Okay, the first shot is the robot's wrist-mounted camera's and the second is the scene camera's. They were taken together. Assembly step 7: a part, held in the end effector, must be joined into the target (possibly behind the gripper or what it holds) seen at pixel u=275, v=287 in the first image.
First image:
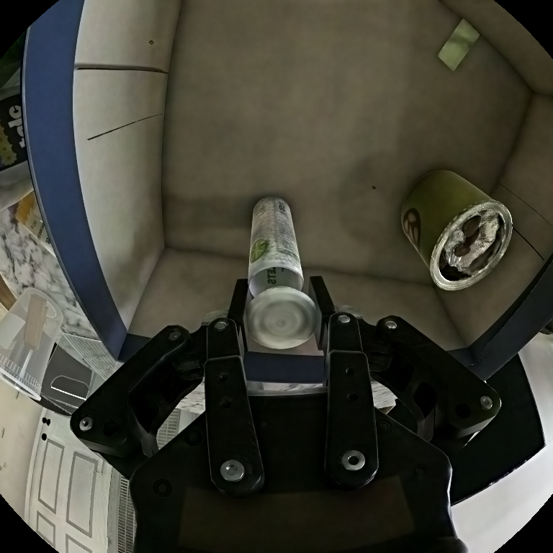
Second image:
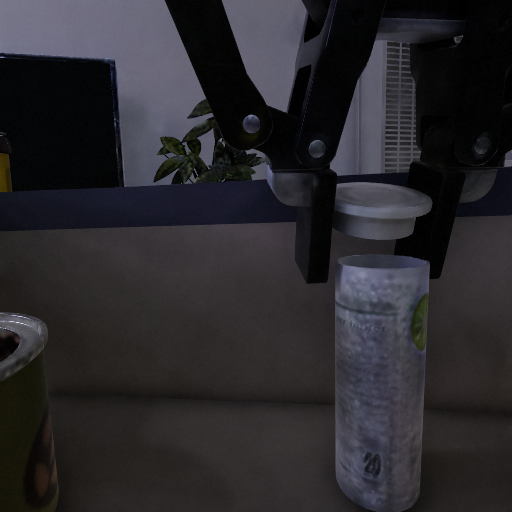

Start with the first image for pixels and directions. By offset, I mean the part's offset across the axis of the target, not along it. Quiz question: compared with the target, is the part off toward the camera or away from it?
Away from it
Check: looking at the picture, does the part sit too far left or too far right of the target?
Too far right
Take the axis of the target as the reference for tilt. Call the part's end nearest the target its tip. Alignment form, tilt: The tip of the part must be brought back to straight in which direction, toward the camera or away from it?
The tip must be brought back 16° toward the camera.
